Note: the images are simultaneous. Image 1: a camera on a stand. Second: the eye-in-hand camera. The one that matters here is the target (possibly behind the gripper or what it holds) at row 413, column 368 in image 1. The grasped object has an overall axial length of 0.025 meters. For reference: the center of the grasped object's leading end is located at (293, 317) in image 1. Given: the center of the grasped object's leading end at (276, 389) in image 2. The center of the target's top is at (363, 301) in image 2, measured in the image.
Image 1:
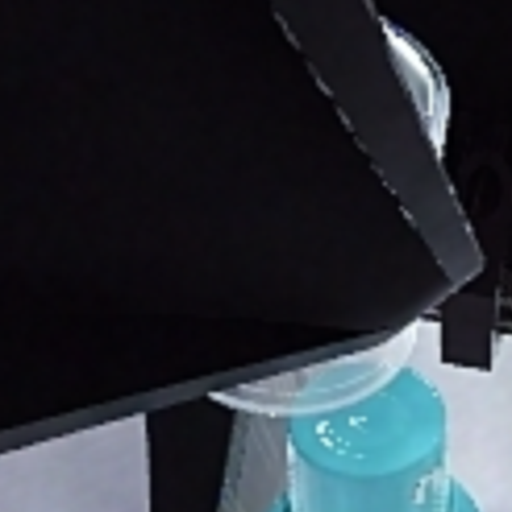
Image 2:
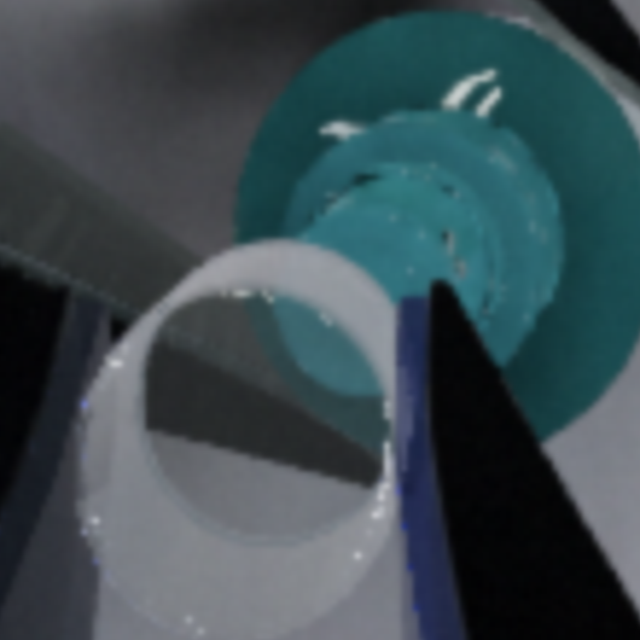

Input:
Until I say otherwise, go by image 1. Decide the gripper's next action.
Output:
Swing the grasped object's back end 6 degrees to the left and 7 degrees further from the camera, pivoting on its leading end. Move the grasped object 5.5 mm to the right and 2.9 mm nearer to the camera. Then slide it straight on.

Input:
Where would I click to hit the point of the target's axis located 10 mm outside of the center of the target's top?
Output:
(364, 338)

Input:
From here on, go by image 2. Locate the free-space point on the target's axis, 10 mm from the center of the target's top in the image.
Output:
(337, 324)

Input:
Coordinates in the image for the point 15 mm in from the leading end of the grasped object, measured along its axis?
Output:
(254, 427)

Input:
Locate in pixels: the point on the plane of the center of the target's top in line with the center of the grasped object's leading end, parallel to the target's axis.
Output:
(308, 360)

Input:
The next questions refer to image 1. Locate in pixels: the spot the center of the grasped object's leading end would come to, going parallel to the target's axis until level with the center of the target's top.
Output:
(304, 397)
